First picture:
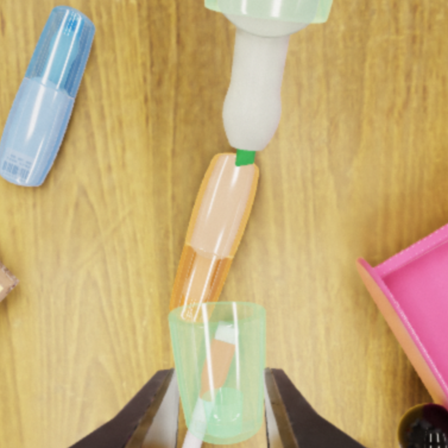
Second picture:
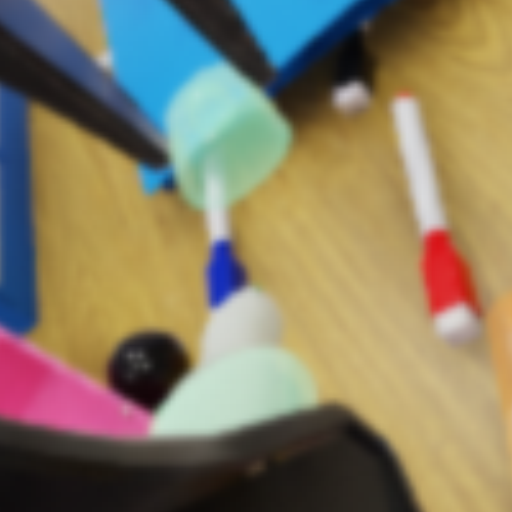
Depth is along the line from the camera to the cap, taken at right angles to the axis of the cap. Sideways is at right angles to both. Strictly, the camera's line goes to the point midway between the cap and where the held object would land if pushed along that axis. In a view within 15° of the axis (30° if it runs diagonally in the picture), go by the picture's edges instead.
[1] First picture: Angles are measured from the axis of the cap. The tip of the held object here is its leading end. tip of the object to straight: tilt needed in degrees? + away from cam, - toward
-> -13°

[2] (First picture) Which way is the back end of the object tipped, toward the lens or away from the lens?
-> Toward the lens

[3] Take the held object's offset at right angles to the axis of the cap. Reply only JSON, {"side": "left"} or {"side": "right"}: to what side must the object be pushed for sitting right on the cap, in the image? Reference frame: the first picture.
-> {"side": "left"}

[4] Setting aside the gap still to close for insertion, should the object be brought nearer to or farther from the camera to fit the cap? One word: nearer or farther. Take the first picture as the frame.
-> nearer

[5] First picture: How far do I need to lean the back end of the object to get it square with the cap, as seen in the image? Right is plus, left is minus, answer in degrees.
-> -10°

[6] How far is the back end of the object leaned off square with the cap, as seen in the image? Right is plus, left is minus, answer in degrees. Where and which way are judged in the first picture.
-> 10°

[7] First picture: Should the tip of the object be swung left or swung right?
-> It should be swung right.
